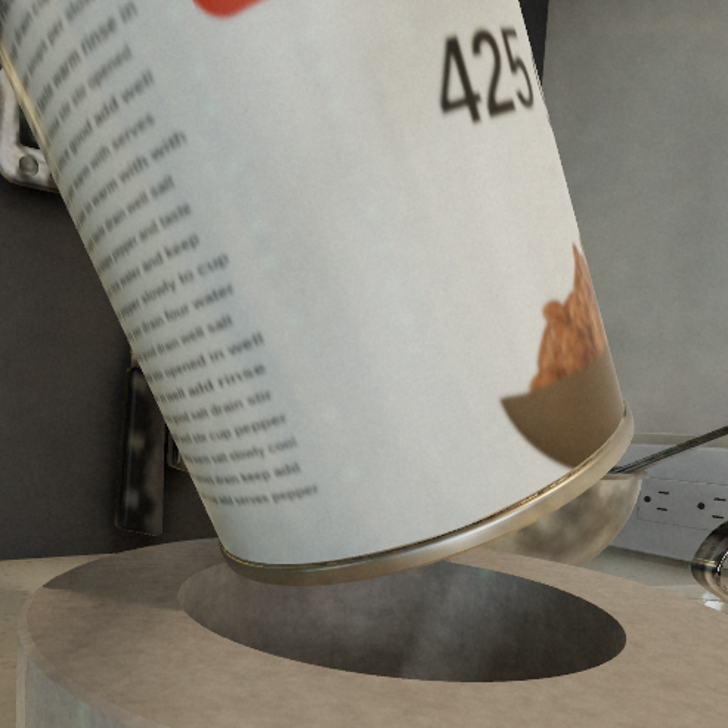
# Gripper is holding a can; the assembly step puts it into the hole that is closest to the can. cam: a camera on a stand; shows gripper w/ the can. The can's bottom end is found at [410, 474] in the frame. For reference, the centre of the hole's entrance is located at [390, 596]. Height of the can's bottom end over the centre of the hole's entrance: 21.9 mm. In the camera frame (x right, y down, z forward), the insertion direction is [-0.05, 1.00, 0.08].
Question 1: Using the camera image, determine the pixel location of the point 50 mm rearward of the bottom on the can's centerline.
[312, 206]
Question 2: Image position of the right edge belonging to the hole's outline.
[615, 618]
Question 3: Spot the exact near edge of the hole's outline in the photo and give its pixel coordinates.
[382, 676]
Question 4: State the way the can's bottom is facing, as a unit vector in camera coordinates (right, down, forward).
[0.37, 0.89, 0.25]
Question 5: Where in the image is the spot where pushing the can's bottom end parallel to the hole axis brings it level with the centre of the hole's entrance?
[402, 590]
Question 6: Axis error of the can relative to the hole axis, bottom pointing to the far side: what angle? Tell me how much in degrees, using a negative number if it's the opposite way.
16
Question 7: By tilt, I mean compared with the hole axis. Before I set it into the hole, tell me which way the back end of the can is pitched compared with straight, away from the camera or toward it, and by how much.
Toward the camera by 16°
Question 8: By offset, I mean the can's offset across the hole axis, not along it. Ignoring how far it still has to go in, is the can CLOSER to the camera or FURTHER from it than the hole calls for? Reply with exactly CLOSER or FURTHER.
FURTHER
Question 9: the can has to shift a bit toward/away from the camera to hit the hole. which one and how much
toward, 5.3 mm
